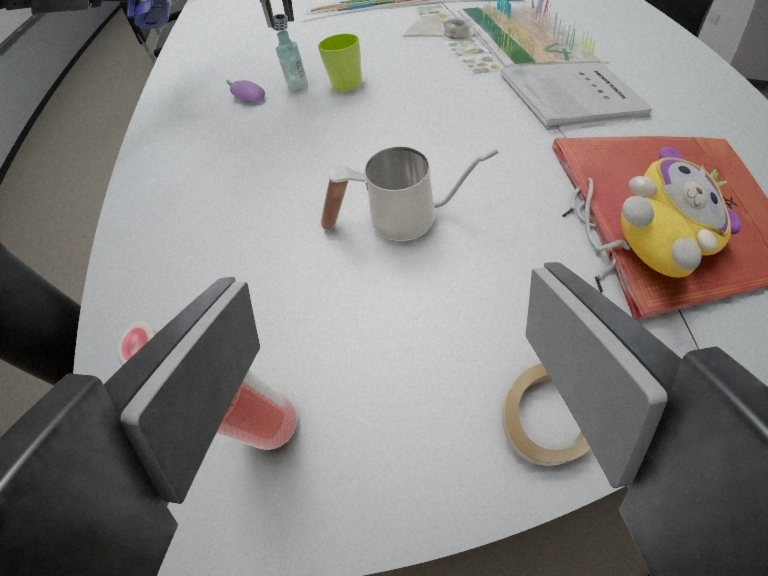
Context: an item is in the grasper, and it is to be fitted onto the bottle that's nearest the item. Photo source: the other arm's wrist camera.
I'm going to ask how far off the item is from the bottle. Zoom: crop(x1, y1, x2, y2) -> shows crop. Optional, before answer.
crop(230, 0, 330, 100)
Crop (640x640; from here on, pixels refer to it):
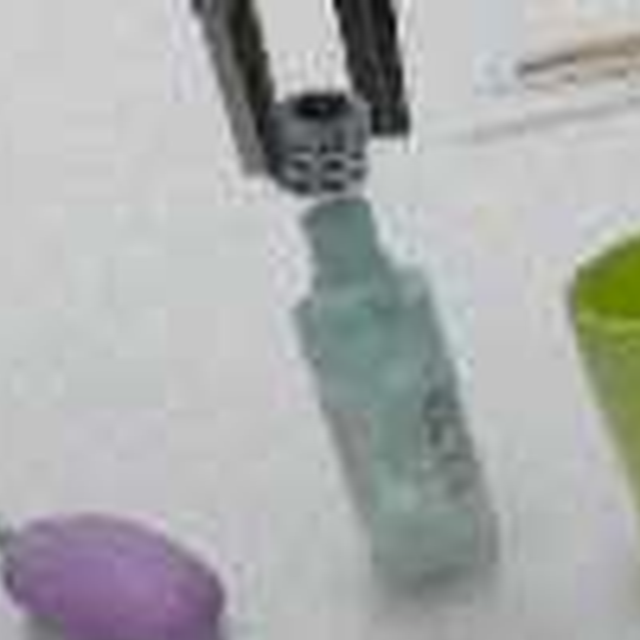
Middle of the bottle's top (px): (333, 209)
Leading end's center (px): (320, 174)
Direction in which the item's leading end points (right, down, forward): [-0.19, 0.35, 0.92]
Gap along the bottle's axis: 0.0120 m
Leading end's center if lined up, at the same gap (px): (322, 173)
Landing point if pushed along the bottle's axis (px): (331, 210)
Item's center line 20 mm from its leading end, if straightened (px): (302, 113)

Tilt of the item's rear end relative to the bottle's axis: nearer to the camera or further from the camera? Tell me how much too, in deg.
Nearer, 13°

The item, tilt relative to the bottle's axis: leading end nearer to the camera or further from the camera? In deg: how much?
Further, 13°

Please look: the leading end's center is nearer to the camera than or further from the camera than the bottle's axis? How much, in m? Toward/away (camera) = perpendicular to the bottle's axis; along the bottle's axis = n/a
Hard to tell from this view: probably between 0.0170 m nearer and 0.0050 m further. A closer look or another angle would help.
